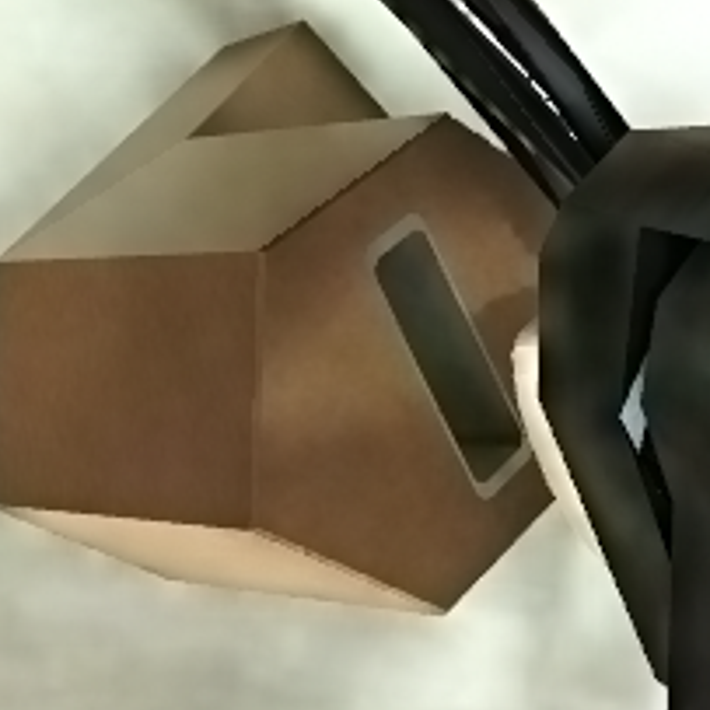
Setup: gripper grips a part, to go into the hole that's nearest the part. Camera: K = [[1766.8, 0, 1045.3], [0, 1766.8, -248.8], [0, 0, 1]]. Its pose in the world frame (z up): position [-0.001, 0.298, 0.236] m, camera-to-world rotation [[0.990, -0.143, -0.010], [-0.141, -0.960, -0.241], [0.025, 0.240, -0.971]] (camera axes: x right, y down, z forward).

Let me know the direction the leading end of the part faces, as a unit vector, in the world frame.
[-0.92, -0.18, -0.34]
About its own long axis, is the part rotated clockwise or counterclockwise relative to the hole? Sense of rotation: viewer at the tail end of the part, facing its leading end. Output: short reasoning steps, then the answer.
Across its leading end, its midline runs from [513, 355] to [581, 525]
Matched to the hole, that would run from [508, 360] to [584, 520]
So it's rolled about 4° clockwise
So: clockwise
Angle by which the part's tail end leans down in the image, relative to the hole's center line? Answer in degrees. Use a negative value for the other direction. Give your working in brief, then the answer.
Leading end at [547, 441]
10 mm back along its center line: [625, 433]
If it were straight, that would be at [614, 444]
The difference has a component of 11.2 px up in the image
At about 10.67 px/mm, that's 11.2 / 10.67 = 1.0 mm
Its tail end leans asin(1.0 / 10) = 6° that way, so its leading end points down in the image
So: -6
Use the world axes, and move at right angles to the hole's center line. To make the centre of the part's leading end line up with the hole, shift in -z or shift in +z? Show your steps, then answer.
Move down in the image ≈ -8.0 mm, along [-0.16, -0.81, 0.56]
Move away from the camera ≈ -4.1 mm, along [0.50, -0.56, -0.66]
z: -8.0 × 0.56 + -4.1 × -0.66 = -1.8 mm
So: -z
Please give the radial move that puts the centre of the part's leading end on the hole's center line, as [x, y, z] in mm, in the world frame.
[-0.8, 8.8, -1.8]
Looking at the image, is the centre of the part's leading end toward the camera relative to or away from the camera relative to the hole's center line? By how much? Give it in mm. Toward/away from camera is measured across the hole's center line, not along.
away, 4.1 mm
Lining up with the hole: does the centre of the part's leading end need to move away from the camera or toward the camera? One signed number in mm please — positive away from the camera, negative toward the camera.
-4.1
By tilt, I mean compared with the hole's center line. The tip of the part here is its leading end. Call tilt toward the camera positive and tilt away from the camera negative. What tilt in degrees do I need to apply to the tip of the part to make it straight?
-8°
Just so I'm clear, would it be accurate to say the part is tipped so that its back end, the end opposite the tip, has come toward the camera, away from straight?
No
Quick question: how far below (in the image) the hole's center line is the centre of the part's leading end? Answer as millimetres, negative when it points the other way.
8.0
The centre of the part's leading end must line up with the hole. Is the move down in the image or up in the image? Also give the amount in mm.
up, 8.0 mm
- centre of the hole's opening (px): [449, 357]
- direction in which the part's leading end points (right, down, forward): [-0.90, 0.23, 0.38]
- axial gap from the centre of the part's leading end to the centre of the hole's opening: 12.2 mm
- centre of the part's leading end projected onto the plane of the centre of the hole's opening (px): [470, 437]
